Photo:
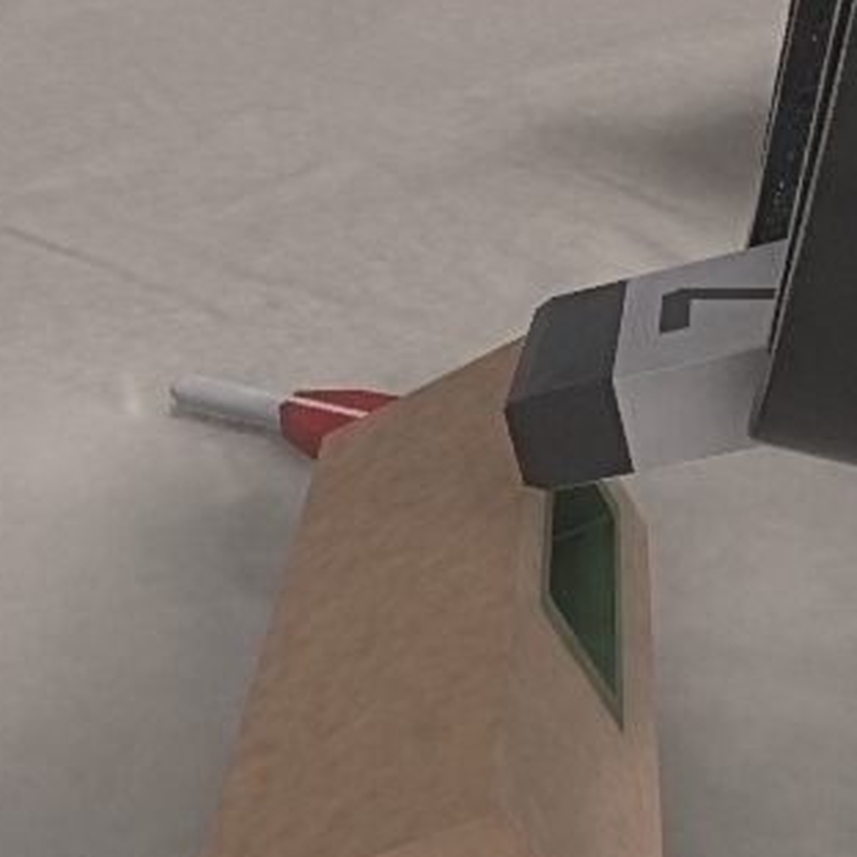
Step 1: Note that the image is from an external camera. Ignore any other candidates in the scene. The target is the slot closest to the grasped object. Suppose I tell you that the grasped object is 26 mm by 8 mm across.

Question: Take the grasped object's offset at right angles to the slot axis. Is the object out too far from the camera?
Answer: No

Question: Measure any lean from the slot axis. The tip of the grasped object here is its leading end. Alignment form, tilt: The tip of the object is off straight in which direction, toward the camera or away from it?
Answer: The tip is off straight by 4° toward the camera.

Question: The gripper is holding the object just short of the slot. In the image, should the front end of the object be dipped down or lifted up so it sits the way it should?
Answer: down

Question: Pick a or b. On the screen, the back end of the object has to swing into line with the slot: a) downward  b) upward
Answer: b

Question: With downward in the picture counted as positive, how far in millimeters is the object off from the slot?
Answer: -15.1 mm

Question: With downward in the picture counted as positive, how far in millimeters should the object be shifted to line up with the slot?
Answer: +15.1 mm
